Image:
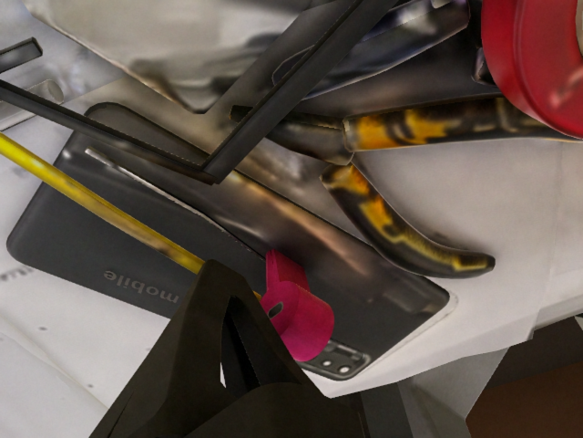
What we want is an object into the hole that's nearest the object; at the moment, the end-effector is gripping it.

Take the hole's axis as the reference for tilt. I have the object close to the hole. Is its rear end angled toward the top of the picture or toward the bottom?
Top

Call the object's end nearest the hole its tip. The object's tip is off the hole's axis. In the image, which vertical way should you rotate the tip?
Up

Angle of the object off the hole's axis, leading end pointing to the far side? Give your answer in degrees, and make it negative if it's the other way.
-3

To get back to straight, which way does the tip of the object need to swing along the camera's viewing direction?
Away from the camera

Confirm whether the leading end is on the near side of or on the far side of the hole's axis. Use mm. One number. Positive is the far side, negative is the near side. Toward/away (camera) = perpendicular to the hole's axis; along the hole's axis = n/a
0.0

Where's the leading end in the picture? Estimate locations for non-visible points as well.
(256, 301)

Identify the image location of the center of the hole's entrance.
(275, 310)

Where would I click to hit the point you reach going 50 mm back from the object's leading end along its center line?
(125, 219)

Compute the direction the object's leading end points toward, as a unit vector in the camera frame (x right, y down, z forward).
[0.71, 0.53, 0.47]

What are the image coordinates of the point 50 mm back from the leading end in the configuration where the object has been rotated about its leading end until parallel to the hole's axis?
(124, 226)

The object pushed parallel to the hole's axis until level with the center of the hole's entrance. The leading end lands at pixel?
(274, 311)
